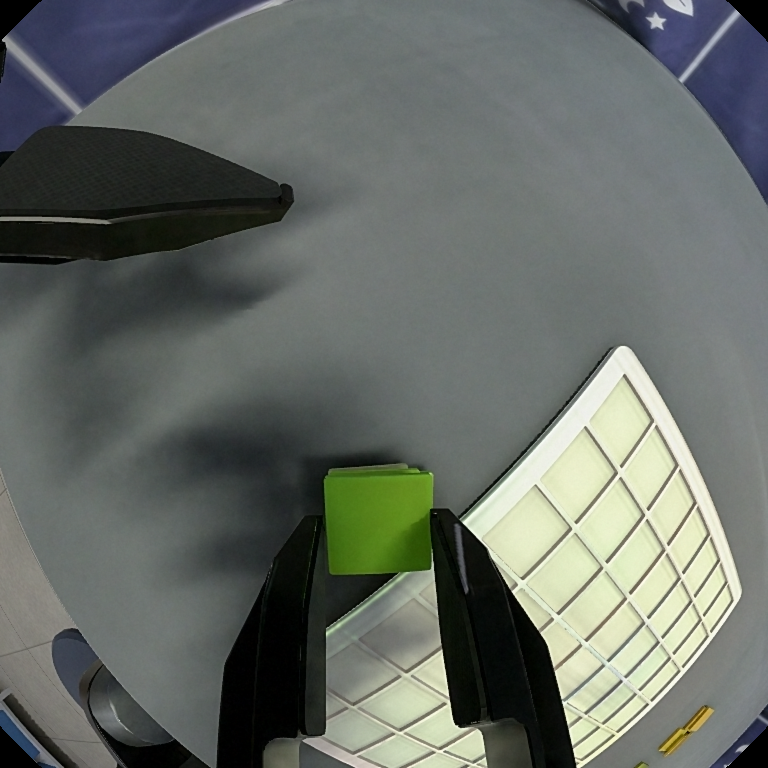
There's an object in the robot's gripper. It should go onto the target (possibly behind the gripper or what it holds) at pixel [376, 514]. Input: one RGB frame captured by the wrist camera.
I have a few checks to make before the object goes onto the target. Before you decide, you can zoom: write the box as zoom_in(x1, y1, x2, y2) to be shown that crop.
zoom_in(240, 400, 450, 610)
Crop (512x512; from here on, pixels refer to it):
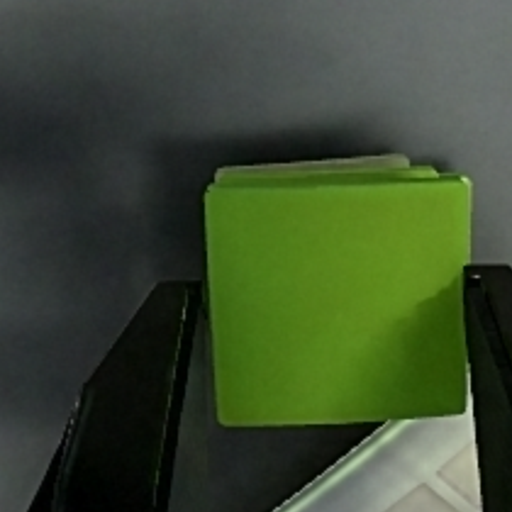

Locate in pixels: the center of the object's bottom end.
(338, 300)

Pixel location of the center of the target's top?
(332, 279)

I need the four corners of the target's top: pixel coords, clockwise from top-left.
(216, 176), (439, 168), (441, 371), (228, 381)

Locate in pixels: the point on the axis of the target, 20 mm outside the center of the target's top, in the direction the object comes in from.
(341, 337)

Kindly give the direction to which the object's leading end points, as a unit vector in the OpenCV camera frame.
[-0.07, 0.06, 1.00]

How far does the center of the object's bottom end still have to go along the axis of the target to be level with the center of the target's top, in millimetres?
14.2 mm

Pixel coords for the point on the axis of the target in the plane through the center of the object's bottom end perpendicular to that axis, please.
(338, 318)

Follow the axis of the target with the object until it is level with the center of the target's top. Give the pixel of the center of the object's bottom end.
(332, 264)

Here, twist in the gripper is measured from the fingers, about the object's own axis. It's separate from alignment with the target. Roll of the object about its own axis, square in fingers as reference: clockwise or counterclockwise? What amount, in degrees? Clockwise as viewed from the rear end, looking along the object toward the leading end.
Counterclockwise, 1.2°

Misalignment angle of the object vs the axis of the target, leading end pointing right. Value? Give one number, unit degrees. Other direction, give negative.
0.2

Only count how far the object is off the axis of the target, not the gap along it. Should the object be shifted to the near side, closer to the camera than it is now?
No

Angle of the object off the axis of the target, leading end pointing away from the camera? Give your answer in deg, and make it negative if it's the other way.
-0.3
